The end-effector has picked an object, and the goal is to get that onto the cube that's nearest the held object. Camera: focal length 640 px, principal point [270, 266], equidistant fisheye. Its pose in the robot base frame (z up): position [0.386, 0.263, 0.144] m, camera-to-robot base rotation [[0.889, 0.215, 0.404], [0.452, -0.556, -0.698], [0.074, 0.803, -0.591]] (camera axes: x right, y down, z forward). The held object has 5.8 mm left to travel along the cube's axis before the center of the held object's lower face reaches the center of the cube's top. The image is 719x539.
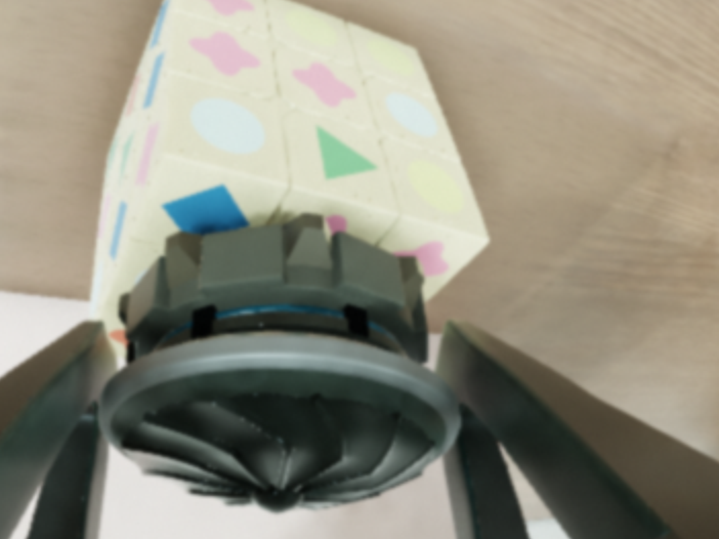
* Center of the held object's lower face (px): [276, 311]
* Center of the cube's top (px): [271, 304]
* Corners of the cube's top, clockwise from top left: [162, 154], [494, 242], [334, 389], [83, 354]
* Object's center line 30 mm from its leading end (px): [279, 492]
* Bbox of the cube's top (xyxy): [83, 154, 494, 389]
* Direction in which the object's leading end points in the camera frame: [-0.01, -0.81, 0.59]
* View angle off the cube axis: 57.1 degrees
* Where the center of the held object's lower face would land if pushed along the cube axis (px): [273, 282]
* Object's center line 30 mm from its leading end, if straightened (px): [293, 491]
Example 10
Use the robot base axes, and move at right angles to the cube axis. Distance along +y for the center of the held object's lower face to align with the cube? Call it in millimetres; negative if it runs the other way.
-6.1
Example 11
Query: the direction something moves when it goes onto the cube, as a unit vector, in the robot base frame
[0.00, 0.00, -1.00]
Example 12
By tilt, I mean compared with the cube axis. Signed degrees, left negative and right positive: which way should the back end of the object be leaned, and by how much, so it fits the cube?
+3.7°
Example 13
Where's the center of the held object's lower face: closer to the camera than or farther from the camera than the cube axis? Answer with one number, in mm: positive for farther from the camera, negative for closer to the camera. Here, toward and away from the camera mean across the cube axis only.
-6.6
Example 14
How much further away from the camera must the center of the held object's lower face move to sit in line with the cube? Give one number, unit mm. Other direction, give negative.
6.6
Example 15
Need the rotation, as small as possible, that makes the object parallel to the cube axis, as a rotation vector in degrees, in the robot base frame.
[-2, 3, 0]
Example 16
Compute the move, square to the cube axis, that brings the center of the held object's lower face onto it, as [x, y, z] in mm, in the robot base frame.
[2.7, -6.1, 0.0]
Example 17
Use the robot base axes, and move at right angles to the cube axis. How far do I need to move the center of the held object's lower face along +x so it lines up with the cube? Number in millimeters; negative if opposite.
2.7
